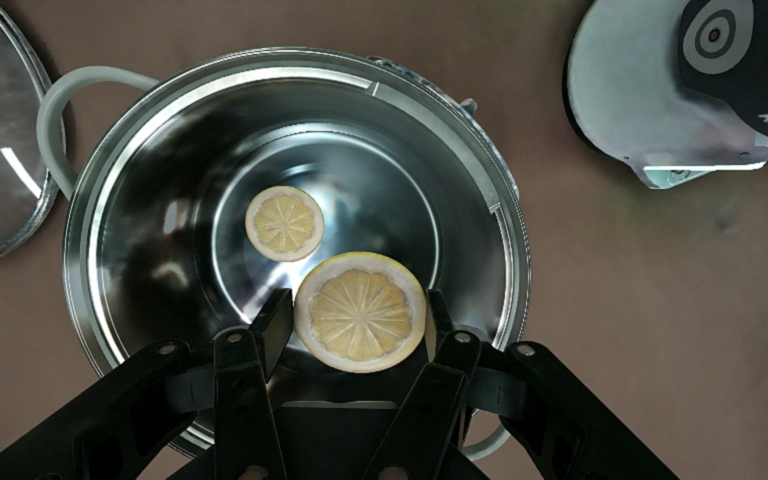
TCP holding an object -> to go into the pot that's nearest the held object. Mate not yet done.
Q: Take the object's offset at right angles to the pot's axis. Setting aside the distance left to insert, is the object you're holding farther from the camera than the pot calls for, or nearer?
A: Nearer

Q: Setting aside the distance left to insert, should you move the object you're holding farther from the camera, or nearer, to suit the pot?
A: Farther

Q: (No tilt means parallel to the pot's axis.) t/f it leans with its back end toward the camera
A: false

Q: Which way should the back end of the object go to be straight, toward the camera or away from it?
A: Toward the camera, by 5°.

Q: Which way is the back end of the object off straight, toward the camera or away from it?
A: Away from the camera, by 5°.

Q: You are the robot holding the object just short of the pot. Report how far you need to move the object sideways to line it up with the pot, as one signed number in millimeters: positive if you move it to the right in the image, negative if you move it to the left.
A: -28.7 mm

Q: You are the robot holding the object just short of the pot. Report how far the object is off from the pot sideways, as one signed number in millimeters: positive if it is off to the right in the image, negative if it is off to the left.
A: +28.7 mm

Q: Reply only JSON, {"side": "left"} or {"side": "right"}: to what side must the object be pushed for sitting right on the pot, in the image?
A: {"side": "left"}
